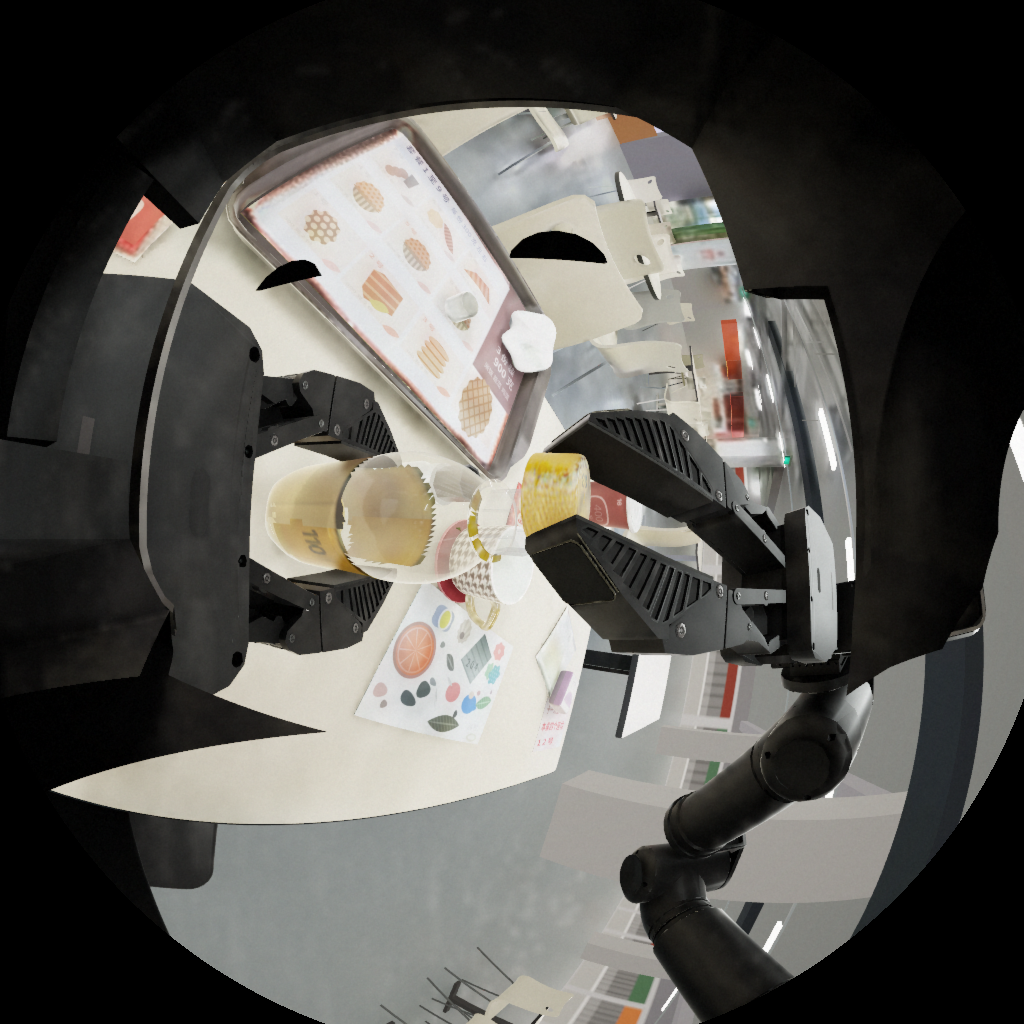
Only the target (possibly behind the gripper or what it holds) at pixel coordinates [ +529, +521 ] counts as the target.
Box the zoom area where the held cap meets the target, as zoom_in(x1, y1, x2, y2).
zoom_in(380, 370, 610, 600)
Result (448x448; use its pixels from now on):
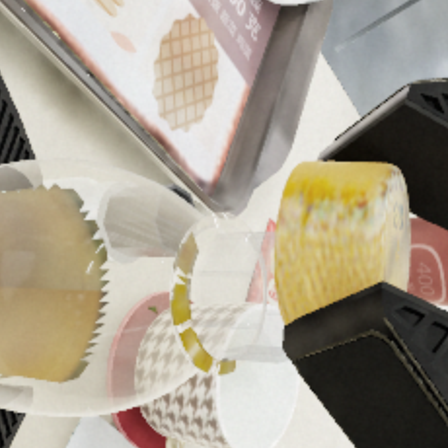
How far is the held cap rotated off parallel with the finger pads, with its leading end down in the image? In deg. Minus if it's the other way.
+1
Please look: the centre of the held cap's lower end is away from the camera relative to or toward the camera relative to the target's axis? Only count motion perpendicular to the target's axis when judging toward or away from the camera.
Toward
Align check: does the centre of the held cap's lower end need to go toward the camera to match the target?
No
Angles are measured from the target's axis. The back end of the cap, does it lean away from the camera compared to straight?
Yes
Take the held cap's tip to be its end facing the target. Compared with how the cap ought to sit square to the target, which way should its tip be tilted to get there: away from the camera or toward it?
Away from the camera
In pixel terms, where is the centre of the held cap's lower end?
[302, 249]
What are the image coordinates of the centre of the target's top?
[291, 295]
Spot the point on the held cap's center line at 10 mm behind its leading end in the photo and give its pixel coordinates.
[359, 252]
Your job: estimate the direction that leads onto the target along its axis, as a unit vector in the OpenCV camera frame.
[-0.84, -0.02, 0.54]
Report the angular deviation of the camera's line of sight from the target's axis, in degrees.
60 degrees
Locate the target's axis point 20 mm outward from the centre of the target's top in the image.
[392, 299]
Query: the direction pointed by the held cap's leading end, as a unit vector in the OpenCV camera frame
[-0.94, -0.05, 0.35]
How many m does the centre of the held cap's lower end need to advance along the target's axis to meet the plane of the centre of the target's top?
0.0055 m
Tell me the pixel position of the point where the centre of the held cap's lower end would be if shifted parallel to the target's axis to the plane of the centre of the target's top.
[275, 249]
